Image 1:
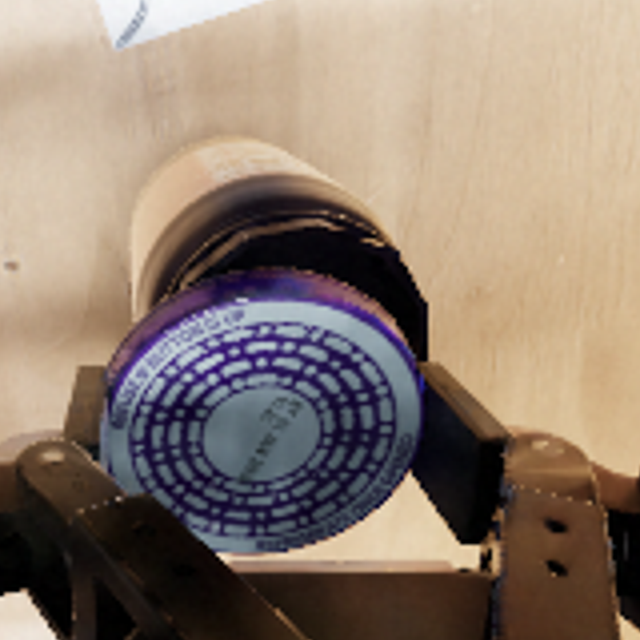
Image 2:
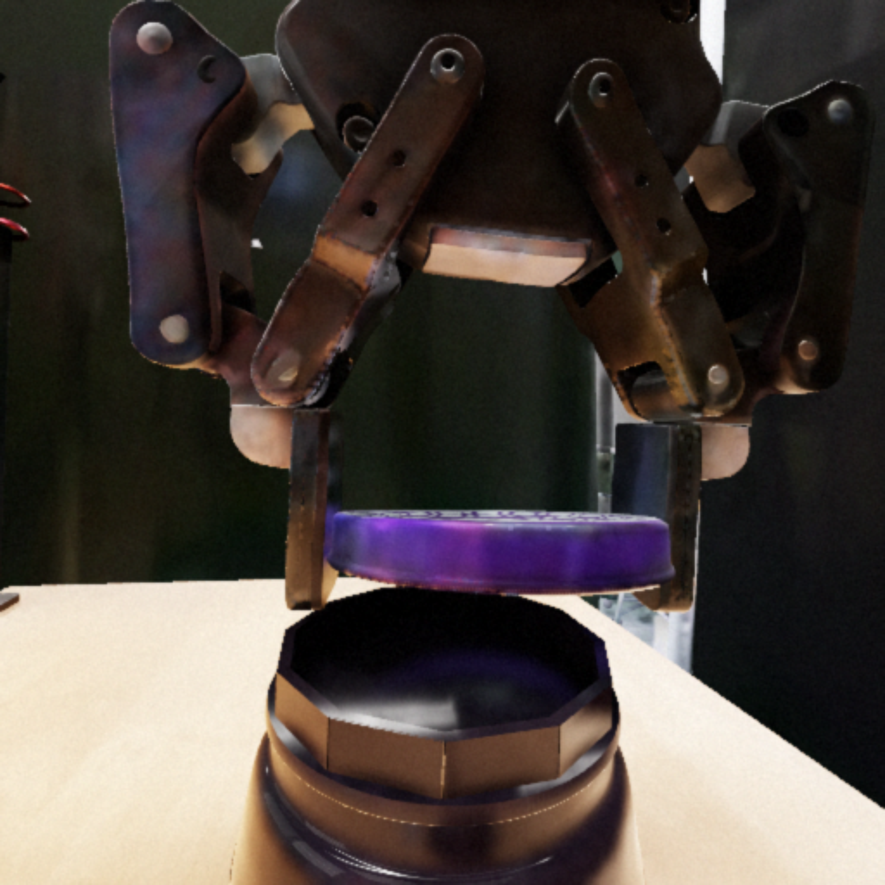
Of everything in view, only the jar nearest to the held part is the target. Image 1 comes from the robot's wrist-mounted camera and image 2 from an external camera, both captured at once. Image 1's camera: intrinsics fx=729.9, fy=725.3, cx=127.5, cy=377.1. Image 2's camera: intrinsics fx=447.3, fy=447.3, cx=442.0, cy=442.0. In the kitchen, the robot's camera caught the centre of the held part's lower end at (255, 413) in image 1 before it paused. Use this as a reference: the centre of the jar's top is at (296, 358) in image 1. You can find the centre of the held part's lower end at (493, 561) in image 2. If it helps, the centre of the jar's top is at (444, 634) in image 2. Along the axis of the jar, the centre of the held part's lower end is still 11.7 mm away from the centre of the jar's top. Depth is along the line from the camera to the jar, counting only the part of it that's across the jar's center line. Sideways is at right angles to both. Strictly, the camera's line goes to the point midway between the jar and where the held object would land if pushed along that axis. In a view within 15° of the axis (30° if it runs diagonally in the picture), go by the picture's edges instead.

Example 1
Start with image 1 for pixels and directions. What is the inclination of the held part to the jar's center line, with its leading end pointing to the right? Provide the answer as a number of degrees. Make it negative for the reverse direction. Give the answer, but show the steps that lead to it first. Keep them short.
Leading end at (255, 413)
10 mm back along its center line: (262, 441)
If it were straight, that would be at (263, 436)
The difference has a component of 3.0 px to the left
At about 5.04 px/mm, that's 3.0 / 5.04 = 0.6 mm
Its back end leans asin(0.6 / 10) = 3° that way, so its leading end points to the right
So: 3
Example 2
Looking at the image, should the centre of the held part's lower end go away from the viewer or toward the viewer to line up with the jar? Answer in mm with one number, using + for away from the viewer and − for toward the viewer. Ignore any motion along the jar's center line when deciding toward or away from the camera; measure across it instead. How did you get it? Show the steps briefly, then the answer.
Image 1: leading end at (255, 413), jar at (296, 358)
Image 2: leading end at (493, 561), jar at (444, 634)
Let g be the gap along the axis, d the offset away from image 1's camera, and s the offset to the right in image 1
s ≈ -12.8 mm
In image 1 it looks 6.2 mm out along the axis: 0.44 g + 0.9 d + 0.08 s = 6.2
In image 2 it looks 14.2 mm out along the axis: 0.92 g + 0.34 d - 0.21 s = 14.2
Solving: g = 11.7 mm, d = 2.3 mm
So: -2.3
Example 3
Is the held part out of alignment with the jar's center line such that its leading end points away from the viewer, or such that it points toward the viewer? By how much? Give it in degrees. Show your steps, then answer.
If it were straight, the held part would be seen about 29° from end-on
It's seen about 36° from end-on
Its back end leans 36 - 29 = 7° away from the viewer, so its leading end points toward the viewer
So: 7 deg toward
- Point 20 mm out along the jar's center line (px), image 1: (317, 397)
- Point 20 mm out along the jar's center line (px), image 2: (447, 528)
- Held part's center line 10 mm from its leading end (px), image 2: (493, 512)
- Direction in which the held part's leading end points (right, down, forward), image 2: [-0.02, 0.99, -0.13]
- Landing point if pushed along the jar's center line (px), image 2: (491, 617)
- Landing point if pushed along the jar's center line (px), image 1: (246, 390)
